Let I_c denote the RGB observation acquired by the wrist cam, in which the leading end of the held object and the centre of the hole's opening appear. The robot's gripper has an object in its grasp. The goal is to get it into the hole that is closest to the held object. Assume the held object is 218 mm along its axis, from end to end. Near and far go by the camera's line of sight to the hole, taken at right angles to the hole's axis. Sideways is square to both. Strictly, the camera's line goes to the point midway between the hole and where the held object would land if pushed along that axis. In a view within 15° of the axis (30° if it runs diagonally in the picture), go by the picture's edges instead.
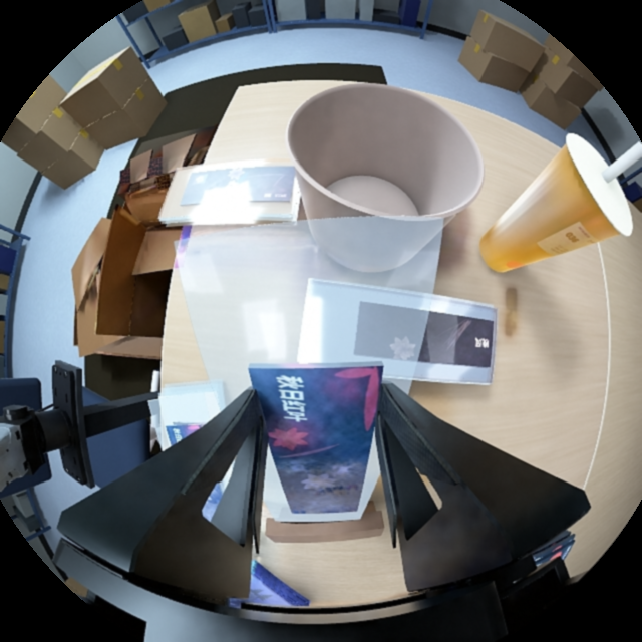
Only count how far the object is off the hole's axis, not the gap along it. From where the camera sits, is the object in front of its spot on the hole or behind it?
in front
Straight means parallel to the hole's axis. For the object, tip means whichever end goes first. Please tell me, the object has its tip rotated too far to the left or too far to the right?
Too far to the left.
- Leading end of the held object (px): (317, 521)
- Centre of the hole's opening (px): (320, 521)
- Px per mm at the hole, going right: 1.1
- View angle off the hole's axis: 18 degrees
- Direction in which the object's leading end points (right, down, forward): [0.00, 0.89, 0.45]
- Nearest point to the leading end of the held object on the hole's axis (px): (317, 515)
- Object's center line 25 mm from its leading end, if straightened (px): (313, 512)
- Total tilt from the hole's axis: 6 degrees
